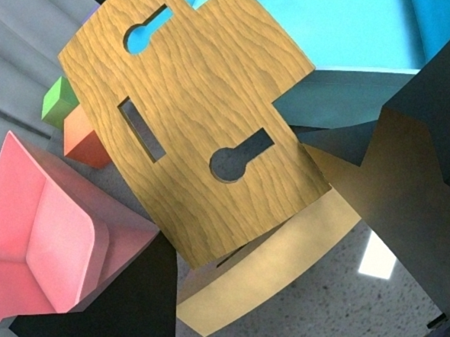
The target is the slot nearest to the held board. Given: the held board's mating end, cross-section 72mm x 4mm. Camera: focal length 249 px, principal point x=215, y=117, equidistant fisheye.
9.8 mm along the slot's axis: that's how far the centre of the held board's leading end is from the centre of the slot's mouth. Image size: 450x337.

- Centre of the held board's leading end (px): x=258, y=235
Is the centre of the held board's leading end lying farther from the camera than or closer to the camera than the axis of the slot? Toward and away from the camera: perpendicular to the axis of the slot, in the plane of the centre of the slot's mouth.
Closer
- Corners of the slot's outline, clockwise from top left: x=217, y=265, x=310, y=182, x=312, y=183, x=215, y=268
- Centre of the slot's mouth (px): x=263, y=229
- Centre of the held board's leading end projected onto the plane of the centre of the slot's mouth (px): x=273, y=249
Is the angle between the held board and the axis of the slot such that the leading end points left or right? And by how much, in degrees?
Left, 8.3 degrees
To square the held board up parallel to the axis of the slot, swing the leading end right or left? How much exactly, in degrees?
Right, 8.3 degrees
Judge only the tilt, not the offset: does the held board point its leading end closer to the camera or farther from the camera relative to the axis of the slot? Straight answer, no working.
Farther
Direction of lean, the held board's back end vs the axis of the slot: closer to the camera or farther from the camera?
Closer
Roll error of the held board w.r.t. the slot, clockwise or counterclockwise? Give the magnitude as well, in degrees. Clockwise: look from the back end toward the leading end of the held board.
Clockwise, 7.3 degrees
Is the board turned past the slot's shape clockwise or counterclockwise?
clockwise
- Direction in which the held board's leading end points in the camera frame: [0.59, 0.80, -0.13]
